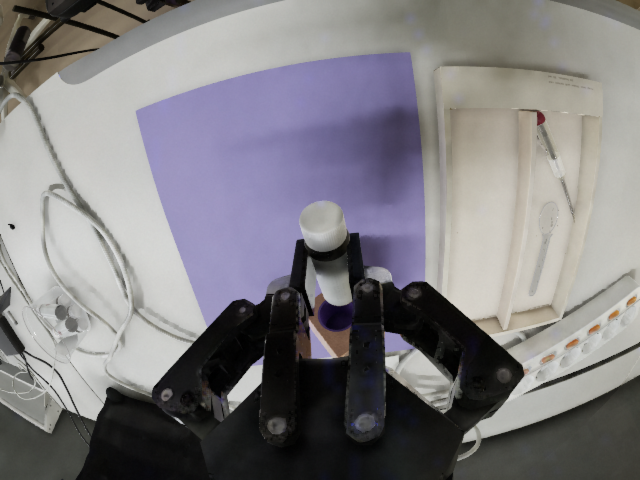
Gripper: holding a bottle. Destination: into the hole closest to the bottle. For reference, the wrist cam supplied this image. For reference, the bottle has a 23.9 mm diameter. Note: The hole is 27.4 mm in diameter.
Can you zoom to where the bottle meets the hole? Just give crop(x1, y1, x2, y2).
crop(270, 160, 440, 330)
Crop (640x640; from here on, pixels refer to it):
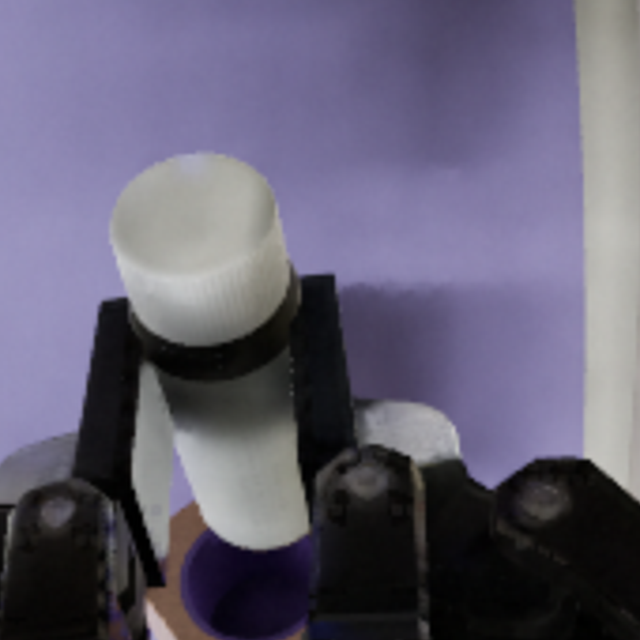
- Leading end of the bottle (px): (265, 494)
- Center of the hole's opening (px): (254, 577)
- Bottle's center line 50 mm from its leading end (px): (224, 338)
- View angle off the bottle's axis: 27°
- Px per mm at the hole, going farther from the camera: 4.4
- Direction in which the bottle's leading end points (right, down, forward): [0.17, 0.59, 0.79]
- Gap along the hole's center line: 31 mm
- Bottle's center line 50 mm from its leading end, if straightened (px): (225, 323)
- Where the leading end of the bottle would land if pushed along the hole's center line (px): (282, 567)
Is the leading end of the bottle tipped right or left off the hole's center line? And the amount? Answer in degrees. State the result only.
Right, 1°
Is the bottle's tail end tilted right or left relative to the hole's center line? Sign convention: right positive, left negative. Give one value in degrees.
-1
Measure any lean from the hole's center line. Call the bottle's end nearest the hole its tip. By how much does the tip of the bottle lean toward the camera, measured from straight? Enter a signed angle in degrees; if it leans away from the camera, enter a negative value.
-3°
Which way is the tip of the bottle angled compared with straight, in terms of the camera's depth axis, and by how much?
Away from the camera, 3°
